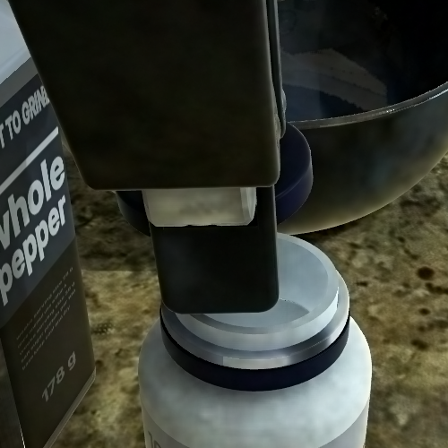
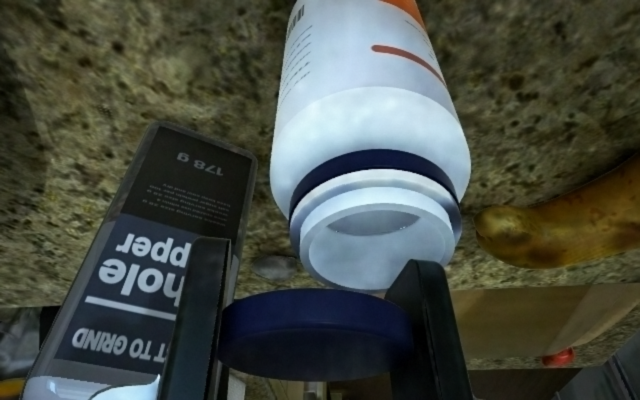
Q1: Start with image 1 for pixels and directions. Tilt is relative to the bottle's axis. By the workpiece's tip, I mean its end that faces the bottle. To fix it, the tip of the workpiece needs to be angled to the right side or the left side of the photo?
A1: It needs to be angled to the left side.

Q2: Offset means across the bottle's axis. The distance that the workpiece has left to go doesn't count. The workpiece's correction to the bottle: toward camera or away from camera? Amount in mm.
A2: Toward camera, 12 mm.

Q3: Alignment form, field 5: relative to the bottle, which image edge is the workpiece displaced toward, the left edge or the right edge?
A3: Left edge

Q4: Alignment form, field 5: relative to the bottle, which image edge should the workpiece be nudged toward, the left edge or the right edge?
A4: Right edge

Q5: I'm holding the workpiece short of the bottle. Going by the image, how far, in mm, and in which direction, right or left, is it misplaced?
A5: 7 mm, left
